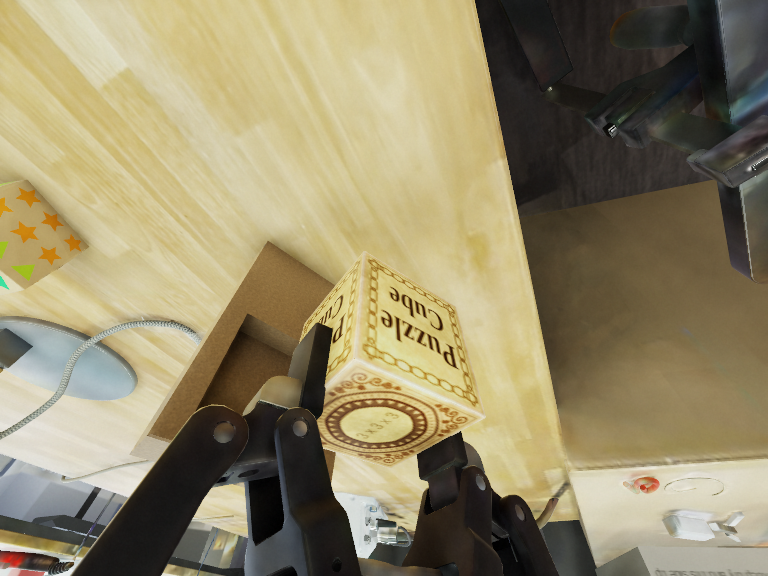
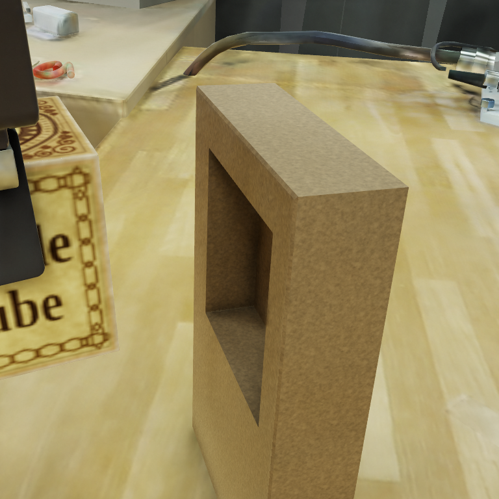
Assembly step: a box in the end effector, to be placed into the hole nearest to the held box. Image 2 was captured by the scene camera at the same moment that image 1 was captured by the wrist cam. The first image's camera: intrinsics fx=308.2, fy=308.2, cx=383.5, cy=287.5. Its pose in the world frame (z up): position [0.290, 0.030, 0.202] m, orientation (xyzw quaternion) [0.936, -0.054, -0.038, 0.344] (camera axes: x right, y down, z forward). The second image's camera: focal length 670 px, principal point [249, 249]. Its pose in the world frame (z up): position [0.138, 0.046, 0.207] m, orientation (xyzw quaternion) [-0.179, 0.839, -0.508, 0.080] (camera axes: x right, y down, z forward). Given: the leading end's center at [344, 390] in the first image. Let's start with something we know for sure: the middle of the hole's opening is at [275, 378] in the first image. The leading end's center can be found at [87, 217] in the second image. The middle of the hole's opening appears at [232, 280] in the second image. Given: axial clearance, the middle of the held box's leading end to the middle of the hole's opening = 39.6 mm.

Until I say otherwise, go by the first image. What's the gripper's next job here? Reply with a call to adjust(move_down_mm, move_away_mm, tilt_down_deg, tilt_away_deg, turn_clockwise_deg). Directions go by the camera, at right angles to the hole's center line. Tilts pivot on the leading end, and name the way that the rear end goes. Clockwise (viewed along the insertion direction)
adjust(-26.4, -0.7, 6, 2, 1)
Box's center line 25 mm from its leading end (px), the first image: [372, 365]
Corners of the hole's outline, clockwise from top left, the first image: [247, 313], [328, 356], [307, 452], [195, 411]
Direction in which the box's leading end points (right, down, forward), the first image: [-0.59, 0.62, 0.51]
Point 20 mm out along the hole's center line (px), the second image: [167, 288]
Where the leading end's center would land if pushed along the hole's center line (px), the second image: [214, 206]
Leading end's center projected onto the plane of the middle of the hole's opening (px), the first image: [301, 417]

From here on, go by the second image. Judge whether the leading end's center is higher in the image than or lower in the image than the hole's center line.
Higher

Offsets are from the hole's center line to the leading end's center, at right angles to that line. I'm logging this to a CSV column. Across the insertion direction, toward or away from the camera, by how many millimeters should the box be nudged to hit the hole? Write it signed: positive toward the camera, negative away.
11.9

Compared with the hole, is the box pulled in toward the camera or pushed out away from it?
Pushed out
